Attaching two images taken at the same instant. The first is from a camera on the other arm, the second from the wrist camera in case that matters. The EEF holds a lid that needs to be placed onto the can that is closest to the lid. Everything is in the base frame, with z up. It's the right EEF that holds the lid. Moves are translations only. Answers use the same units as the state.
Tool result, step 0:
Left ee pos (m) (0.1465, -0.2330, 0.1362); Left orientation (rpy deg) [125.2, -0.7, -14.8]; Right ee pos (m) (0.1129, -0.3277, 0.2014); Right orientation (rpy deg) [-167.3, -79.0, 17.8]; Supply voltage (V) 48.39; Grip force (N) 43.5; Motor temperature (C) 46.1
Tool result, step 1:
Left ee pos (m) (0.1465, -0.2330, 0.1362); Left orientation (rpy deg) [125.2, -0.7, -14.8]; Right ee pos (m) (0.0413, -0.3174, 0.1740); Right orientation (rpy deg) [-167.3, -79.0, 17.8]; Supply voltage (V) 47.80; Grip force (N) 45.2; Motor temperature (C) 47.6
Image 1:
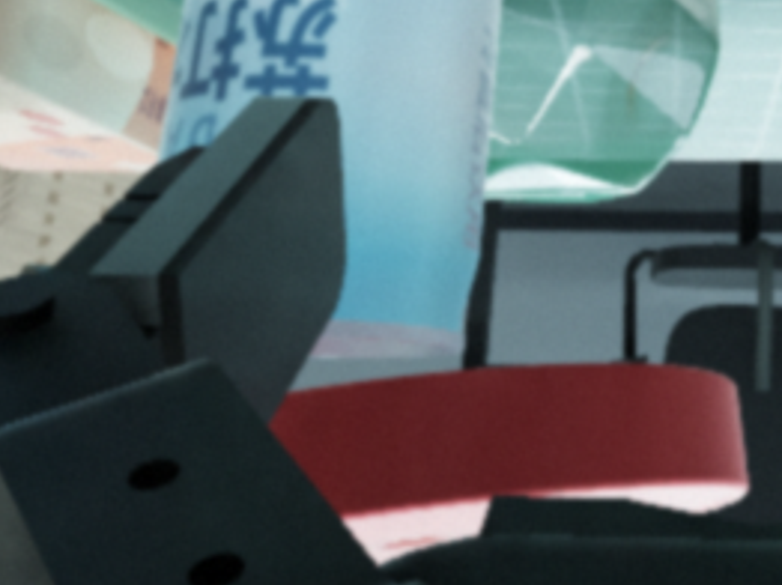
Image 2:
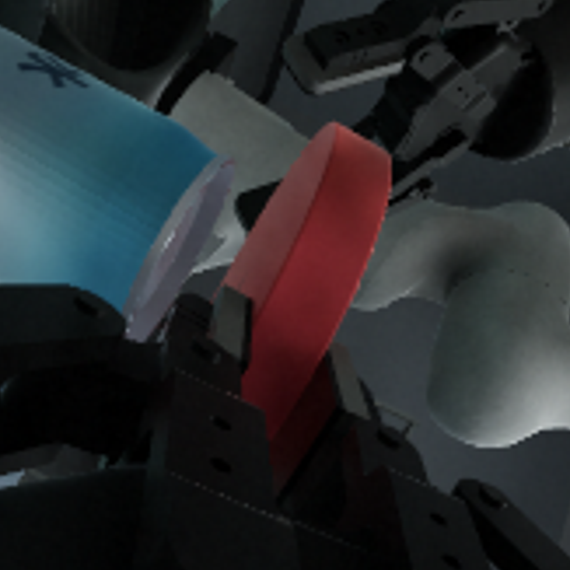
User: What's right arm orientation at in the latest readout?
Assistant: [-167.3, -79.0, 17.8]
